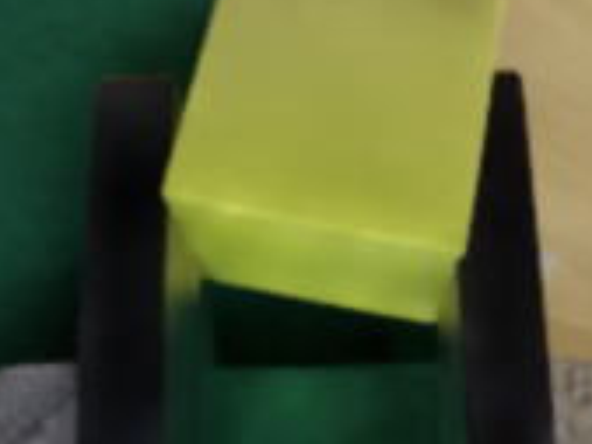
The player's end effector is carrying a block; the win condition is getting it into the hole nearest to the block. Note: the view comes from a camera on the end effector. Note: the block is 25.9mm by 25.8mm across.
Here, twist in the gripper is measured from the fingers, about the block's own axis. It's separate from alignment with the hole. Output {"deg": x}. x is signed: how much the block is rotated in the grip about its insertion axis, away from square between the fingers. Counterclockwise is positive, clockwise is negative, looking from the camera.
{"deg": -12}

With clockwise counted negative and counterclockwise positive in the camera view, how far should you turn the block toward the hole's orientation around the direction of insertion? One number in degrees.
+17°

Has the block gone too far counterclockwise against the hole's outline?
No

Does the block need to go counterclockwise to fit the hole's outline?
Yes

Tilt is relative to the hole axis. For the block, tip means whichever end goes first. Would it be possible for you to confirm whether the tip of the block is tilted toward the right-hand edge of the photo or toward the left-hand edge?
It is tilted toward the right-hand edge.

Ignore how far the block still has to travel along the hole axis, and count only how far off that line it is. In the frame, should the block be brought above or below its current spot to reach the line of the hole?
Below
